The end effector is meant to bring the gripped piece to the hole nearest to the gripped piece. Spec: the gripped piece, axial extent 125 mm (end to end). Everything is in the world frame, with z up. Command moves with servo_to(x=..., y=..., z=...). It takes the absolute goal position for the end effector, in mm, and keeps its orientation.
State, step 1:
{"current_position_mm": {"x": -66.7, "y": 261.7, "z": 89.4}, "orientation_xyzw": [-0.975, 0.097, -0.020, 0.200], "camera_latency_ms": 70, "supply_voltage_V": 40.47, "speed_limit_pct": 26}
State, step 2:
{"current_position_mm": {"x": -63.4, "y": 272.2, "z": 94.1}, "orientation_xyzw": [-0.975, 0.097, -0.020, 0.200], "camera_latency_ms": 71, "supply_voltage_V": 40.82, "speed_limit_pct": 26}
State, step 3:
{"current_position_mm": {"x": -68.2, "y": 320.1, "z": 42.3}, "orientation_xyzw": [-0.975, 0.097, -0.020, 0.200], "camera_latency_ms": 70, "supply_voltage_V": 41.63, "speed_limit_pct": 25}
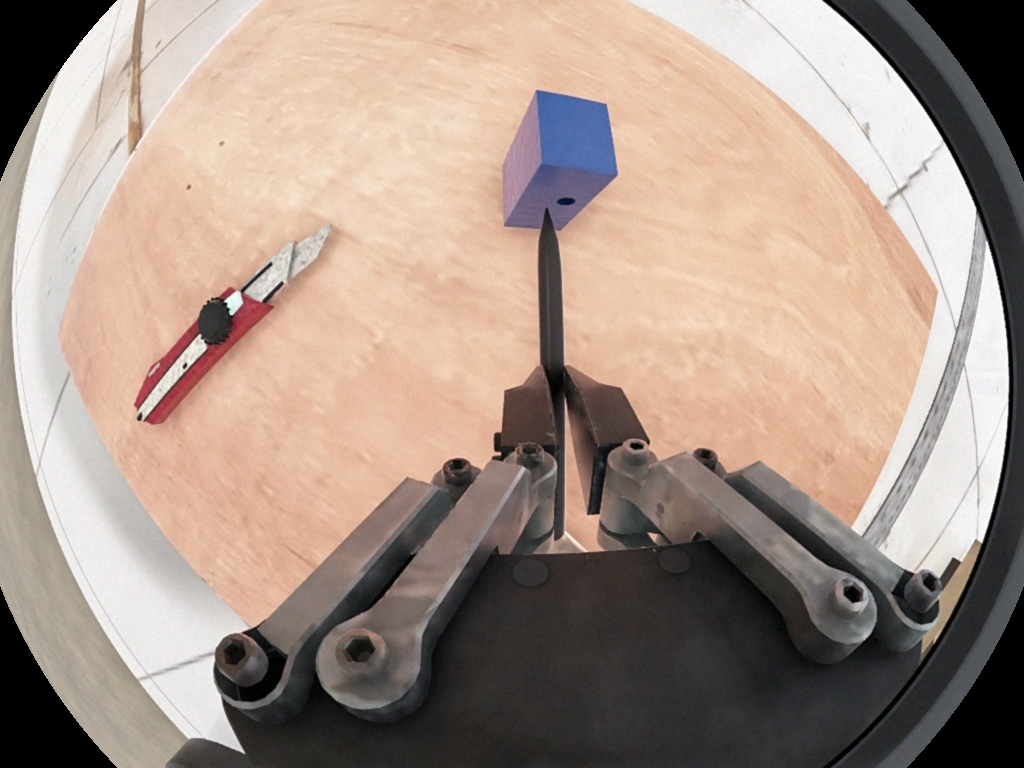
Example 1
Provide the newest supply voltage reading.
41.63 V
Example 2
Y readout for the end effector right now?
320.1
